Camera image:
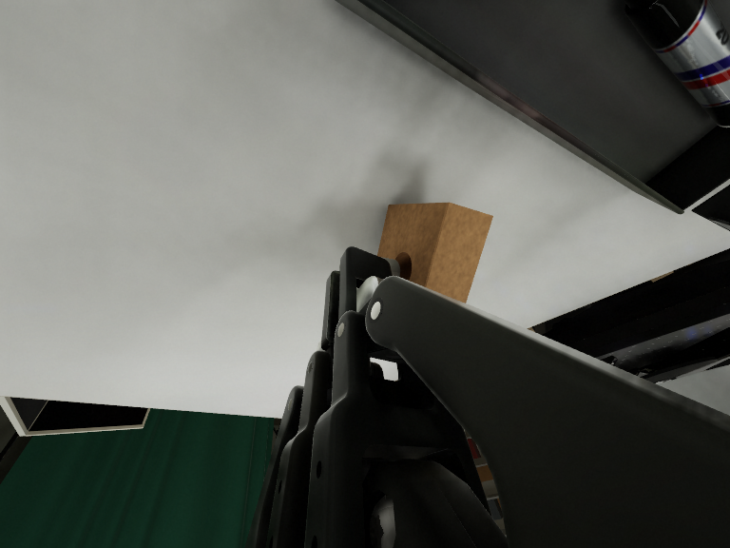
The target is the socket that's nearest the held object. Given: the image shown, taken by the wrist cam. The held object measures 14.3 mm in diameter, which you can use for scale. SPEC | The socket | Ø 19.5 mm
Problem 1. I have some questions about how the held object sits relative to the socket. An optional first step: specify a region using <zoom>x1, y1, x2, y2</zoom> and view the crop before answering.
<zoom>350, 220, 450, 320</zoom>
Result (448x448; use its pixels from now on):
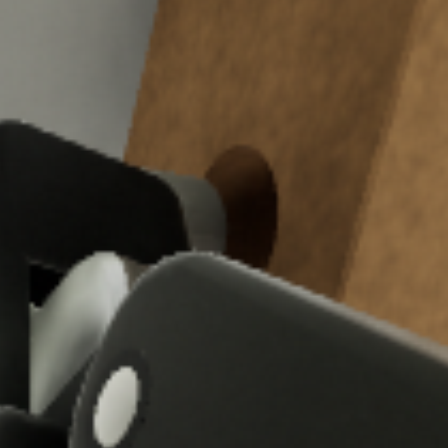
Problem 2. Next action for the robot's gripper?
Tilt the held object's back end 13 degrees away from the camera, pivoting on its leading end. Shift the held object 3 mm toward the camera. Then push it straight in.
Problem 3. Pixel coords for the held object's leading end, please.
[186, 235]
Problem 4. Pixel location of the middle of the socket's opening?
[230, 227]
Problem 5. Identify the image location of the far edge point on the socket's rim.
[189, 221]
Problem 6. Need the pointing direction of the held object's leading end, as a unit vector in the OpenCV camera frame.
[0.82, 0.09, 0.57]
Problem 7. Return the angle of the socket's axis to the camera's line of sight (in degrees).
59 degrees
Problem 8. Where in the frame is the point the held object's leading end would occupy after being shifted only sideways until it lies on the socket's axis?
[202, 222]
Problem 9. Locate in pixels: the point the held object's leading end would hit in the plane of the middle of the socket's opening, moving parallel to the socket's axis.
[213, 239]
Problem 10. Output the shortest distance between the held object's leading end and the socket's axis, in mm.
4 mm
